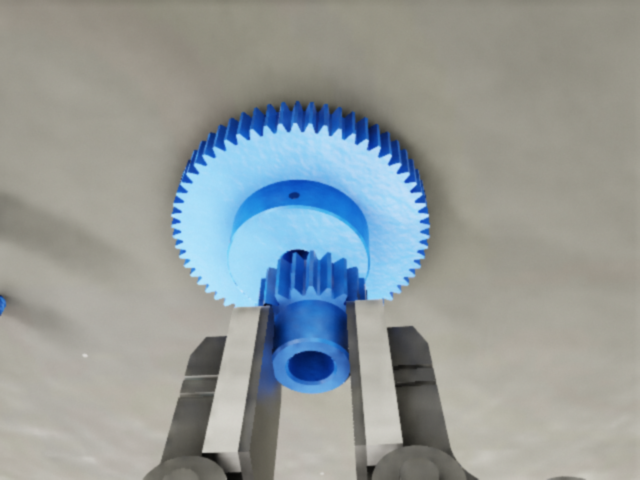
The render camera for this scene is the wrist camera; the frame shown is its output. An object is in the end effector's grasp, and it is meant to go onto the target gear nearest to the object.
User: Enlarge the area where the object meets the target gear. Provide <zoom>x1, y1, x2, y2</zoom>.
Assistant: <zoom>180, 70, 500, 390</zoom>
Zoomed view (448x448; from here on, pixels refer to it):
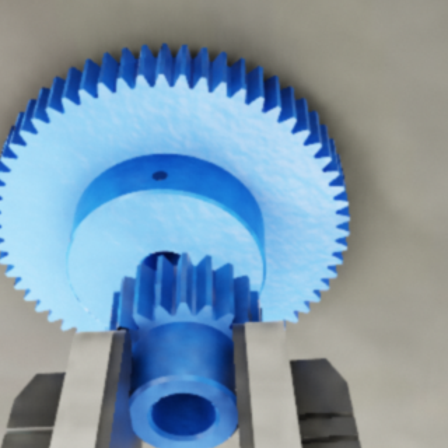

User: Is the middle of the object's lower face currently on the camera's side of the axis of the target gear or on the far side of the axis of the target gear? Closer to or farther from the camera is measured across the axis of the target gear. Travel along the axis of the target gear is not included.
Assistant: Camera's side

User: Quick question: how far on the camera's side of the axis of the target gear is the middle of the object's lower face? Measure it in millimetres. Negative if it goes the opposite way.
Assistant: 7.6
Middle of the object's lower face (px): (186, 310)
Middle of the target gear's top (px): (165, 272)
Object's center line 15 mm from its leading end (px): (184, 387)
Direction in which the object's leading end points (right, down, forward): [0.01, -0.63, 0.78]
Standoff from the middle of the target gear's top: 16.9 mm
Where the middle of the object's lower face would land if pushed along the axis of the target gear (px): (189, 237)
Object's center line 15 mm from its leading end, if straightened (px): (182, 387)
